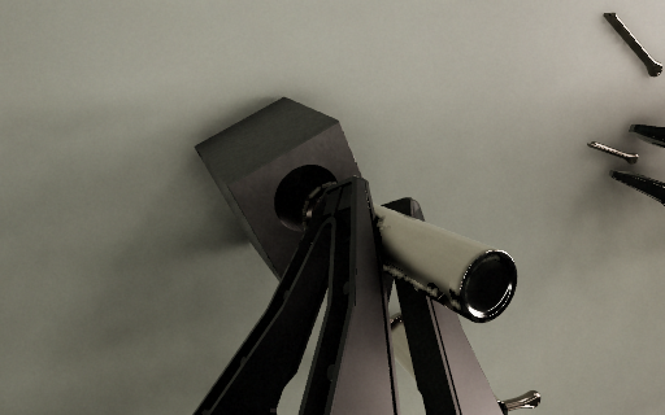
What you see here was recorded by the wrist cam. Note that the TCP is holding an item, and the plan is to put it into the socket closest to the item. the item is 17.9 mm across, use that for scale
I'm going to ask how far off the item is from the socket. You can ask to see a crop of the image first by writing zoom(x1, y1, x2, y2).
zoom(190, 70, 510, 390)
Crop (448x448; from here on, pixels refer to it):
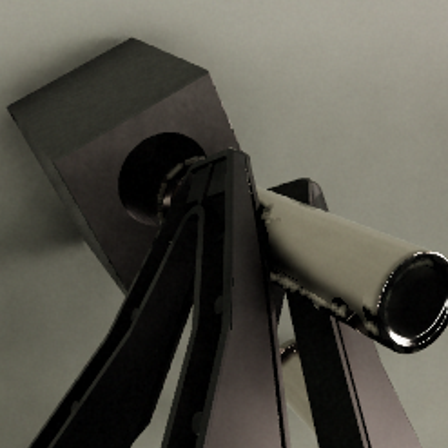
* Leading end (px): (194, 199)
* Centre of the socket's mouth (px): (165, 179)
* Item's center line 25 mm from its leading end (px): (259, 229)
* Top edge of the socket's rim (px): (164, 132)
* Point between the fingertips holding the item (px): (253, 181)
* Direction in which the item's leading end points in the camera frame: [-0.46, -0.20, 0.86]
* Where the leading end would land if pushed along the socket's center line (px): (179, 186)
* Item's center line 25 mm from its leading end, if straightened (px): (253, 247)
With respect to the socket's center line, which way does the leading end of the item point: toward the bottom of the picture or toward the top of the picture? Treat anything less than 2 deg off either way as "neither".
Down
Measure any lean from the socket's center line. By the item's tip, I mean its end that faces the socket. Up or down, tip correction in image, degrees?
Up 7°
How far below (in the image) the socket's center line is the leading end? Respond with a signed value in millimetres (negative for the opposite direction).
2
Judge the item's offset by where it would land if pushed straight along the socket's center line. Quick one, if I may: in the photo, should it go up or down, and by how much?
Up, 2 mm
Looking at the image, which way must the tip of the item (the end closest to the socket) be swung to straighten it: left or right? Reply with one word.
right
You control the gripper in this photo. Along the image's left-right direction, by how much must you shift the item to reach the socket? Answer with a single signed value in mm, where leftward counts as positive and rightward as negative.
+3 mm
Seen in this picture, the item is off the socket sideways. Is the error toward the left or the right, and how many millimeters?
Toward the right, 3 mm
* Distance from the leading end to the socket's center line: 4 mm
